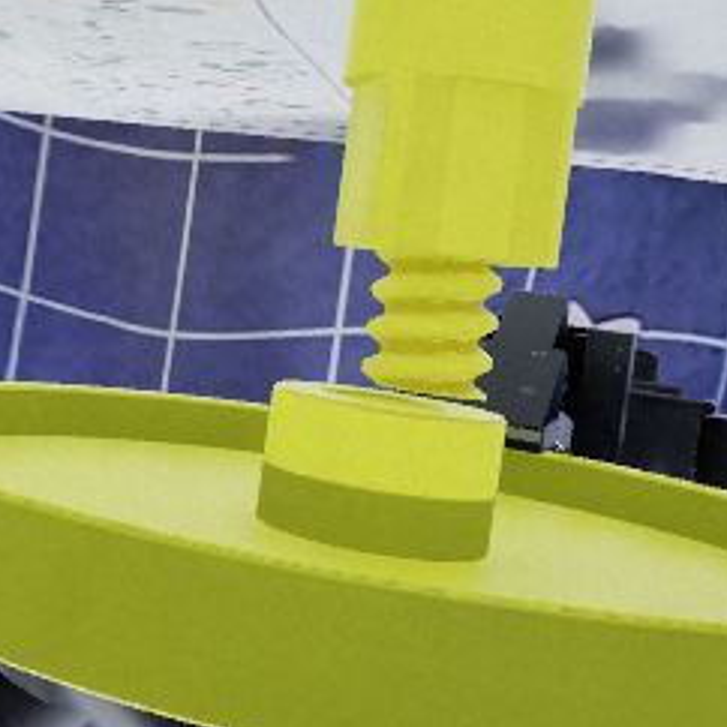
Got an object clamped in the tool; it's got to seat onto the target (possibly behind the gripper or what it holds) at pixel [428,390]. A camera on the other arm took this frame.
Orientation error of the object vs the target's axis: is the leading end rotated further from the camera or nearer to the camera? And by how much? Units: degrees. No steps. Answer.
0.2° nearer
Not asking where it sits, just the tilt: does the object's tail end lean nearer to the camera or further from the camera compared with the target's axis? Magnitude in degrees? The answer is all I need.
0.2° further
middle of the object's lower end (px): [388, 399]
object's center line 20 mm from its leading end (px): [373, 510]
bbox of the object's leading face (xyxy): [274, 380, 506, 420]
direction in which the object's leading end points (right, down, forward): [0.14, -0.99, 0.00]
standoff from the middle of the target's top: 2.8 mm
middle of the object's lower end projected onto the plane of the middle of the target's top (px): [390, 384]
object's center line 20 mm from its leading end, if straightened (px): [374, 510]
